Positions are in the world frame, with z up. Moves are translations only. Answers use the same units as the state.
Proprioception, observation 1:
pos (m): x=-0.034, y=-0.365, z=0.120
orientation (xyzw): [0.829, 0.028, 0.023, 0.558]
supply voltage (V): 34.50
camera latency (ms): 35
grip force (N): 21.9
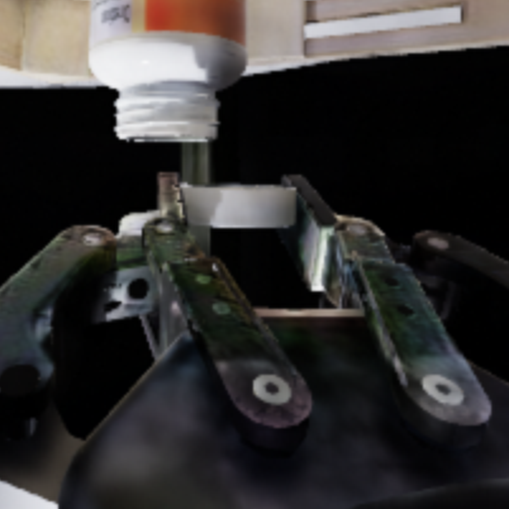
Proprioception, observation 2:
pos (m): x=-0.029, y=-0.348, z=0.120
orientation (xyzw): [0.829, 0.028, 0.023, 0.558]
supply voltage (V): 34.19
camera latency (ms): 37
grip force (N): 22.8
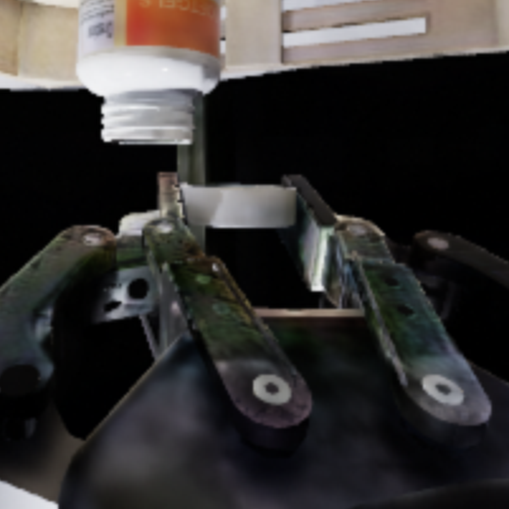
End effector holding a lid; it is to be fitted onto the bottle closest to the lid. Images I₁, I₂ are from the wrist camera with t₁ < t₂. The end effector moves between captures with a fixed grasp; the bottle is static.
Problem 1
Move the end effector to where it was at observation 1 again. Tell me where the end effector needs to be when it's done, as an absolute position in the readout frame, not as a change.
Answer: x=-0.034, y=-0.365, z=0.120
